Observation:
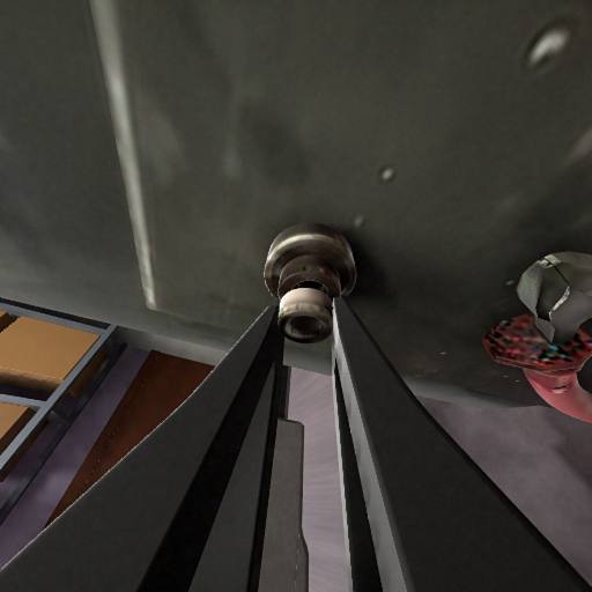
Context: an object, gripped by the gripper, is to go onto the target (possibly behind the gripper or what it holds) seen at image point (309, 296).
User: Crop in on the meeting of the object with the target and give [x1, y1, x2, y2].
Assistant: [240, 230, 360, 350]
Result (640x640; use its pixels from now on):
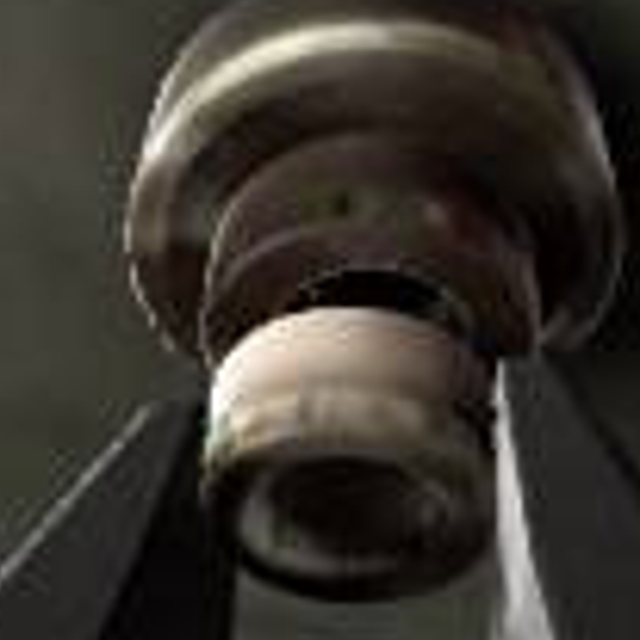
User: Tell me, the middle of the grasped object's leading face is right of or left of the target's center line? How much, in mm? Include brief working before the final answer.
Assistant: Leading end at (356, 400), target at (369, 353)
Gap along the axis ≈ 0.9 mm
Pushed straight on, it lands at (356, 389)
Its miss has a component of 11.9 px left
Scale that way ≈ 17.79 px/mm
Offset = 11.9 / 17.79 = 0.7 mm
=> 0.7 mm left
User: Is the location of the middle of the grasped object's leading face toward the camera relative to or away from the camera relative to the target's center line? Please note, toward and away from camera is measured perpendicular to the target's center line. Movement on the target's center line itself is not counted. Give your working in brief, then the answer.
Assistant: Leading end at (356, 400), target at (369, 353)
Gap along the axis ≈ 0.9 mm
Pushed straight on, it lands at (356, 389)
Its miss has a component of 35.8 px away from the camera
Scale that way ≈ 12.23 px/mm
Offset = 35.8 / 12.23 = 2.9 mm
=> Away
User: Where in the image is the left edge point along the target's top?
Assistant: (197, 349)
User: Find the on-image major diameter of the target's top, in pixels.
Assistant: 344
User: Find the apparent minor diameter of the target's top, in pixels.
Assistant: 239
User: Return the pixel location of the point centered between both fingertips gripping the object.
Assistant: (355, 453)
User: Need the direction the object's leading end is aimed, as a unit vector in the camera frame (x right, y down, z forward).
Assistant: [0.07, -0.70, 0.71]
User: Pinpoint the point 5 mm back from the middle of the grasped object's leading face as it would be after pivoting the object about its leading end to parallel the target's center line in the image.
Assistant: (354, 468)
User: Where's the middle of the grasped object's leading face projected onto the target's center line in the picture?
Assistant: (369, 365)
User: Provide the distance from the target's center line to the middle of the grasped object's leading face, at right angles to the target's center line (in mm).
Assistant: 3.0
